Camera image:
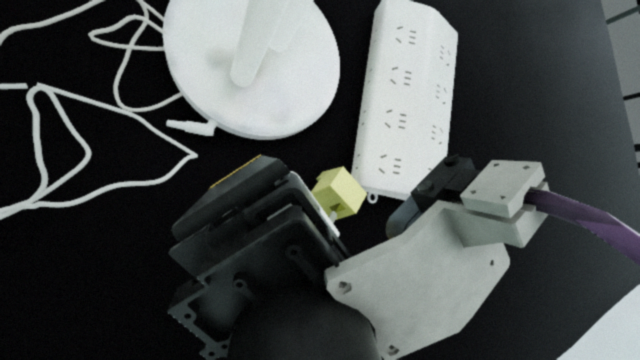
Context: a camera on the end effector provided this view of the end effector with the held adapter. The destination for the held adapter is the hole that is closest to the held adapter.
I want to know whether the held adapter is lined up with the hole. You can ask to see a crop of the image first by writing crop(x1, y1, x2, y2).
crop(300, 150, 400, 250)
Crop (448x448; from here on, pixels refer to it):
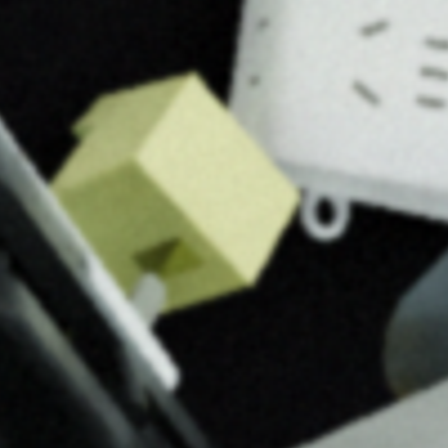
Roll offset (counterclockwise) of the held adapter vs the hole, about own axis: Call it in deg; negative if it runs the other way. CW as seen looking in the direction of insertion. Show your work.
Across its leading end, its midline runs from (120, 273) to (138, 298)
Matched to the hole, that would run from (118, 274) to (140, 297)
So it's rolled about 12° clockwise
Answer: -12
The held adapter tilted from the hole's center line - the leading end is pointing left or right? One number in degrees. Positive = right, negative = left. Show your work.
Leading end at (129, 286)
10 mm back along its center line: (107, 324)
If it were straight, that would be at (104, 325)
The difference has a component of 2.2 px right
At about 5.66 px/mm, that's 2.2 / 5.66 = 0.4 mm
Its rear end leans asin(0.4 / 10) = 2° that way, so its leading end points left
Answer: -2
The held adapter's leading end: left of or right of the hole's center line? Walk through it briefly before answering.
Leading end at (129, 286), hole at (166, 259)
Gap along the axis ≈ 9.3 mm
Pushed straight in, it lands at (151, 251)
Its miss has a component of 17.3 px left
Scale that way ≈ 5.38 px/mm
Offset = 17.3 / 5.38 = 3.2 mm
Answer: Left
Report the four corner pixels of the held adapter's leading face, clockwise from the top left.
(91, 278), (151, 268), (168, 293), (109, 303)
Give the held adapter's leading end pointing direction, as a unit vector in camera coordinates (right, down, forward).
[0.41, -0.61, 0.68]
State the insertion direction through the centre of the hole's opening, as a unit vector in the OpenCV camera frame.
[0.47, -0.63, 0.62]
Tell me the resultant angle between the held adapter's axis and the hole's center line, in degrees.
4°
